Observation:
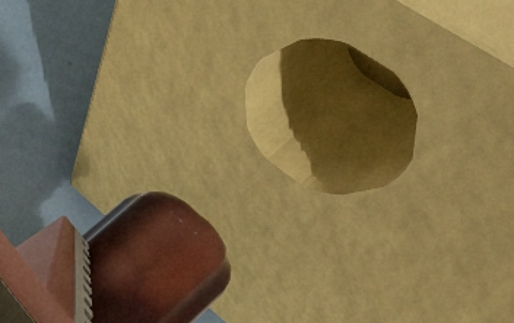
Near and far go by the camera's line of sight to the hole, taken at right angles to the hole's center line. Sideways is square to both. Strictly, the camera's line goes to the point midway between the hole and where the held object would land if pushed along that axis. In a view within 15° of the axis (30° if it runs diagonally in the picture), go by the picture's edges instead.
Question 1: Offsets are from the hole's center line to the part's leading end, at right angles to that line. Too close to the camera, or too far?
Too far.
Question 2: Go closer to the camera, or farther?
Closer.
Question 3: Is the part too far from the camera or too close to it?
Too far from the camera, by 19.9 mm.
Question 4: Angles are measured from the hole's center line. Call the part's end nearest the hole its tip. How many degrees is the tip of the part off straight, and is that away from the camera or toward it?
11°, toward the camera
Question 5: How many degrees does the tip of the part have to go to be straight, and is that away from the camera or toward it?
11°, away from the camera
